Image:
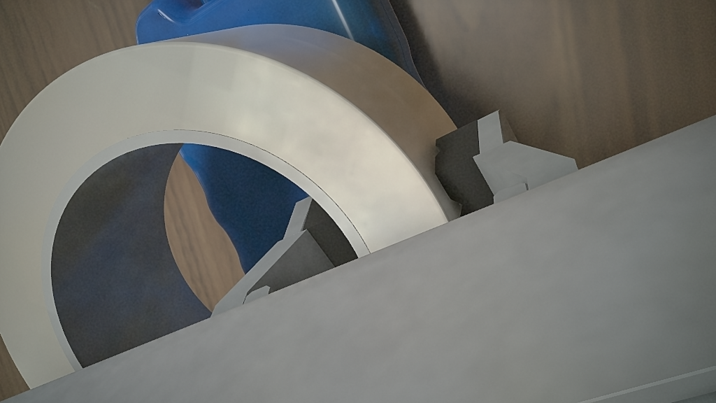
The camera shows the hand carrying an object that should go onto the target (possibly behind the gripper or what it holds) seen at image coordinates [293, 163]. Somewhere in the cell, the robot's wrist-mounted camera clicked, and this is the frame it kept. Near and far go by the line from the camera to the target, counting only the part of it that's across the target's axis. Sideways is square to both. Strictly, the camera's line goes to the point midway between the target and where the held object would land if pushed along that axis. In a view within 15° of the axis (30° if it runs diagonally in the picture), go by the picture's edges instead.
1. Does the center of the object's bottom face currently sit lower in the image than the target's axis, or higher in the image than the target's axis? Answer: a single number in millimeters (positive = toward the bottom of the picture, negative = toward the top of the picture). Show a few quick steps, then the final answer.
Leading end at (285, 233), target at (293, 163)
Gap along the axis ≈ 21.5 mm
Pushed straight on, it lands at (319, 206)
Its miss has a component of 50.1 px toward the bottom of the picture
Scale that way ≈ 3.2 px/mm
Offset = 50.1 / 3.2 = 15.7 mm
So: 15.7

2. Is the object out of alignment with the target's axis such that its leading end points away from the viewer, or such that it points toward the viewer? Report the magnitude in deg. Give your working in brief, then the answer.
If it were straight, the object would be seen about 38° from end-on
It's seen about 30° from end-on
Its rear end leans 38 - 30 = 8° toward the viewer, so its leading end points away from the viewer
So: Away, 8°

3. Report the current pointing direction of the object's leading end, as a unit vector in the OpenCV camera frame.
[0.25, -0.32, 0.91]

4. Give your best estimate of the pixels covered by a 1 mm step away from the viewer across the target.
2.7

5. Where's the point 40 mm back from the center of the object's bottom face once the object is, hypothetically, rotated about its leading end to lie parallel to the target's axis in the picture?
(201, 299)
